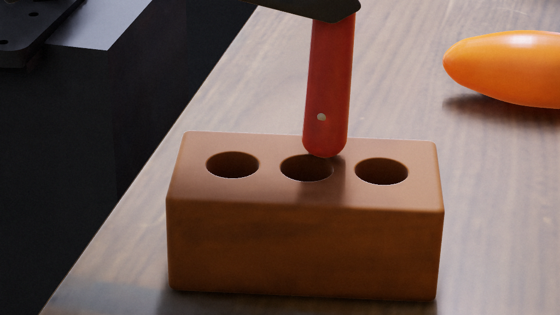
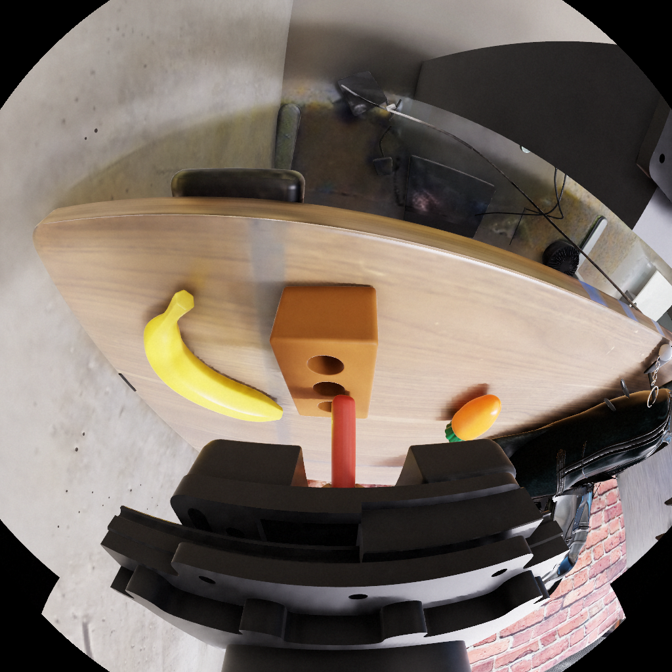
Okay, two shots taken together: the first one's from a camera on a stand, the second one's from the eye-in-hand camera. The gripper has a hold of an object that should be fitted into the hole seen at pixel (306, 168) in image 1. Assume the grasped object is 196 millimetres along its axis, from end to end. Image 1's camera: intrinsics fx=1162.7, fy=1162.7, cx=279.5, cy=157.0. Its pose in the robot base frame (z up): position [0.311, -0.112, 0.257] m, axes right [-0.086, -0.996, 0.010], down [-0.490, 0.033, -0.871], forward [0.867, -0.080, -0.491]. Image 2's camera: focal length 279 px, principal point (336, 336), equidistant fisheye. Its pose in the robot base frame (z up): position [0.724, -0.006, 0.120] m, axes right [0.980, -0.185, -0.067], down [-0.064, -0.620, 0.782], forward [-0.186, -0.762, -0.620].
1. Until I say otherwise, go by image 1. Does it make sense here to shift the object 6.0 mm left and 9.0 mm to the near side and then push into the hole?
Yes. It's already straight, so go ahead.
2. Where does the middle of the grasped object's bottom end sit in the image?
(323, 152)
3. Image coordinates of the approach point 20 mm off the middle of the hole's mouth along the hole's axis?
(308, 120)
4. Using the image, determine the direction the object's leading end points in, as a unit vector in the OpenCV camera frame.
[-0.03, 0.86, 0.51]
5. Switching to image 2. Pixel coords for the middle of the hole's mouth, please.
(328, 389)
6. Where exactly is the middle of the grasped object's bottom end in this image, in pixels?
(343, 396)
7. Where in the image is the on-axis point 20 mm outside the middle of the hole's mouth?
(326, 419)
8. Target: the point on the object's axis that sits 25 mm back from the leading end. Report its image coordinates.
(340, 434)
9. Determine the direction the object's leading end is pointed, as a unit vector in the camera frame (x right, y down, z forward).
[0.09, -0.79, 0.60]
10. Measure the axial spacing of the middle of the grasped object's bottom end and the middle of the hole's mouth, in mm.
1.7
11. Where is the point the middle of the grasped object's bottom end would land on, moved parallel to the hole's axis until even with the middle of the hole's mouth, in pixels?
(343, 394)
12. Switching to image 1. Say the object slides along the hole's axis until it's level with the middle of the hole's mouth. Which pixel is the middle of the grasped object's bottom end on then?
(323, 156)
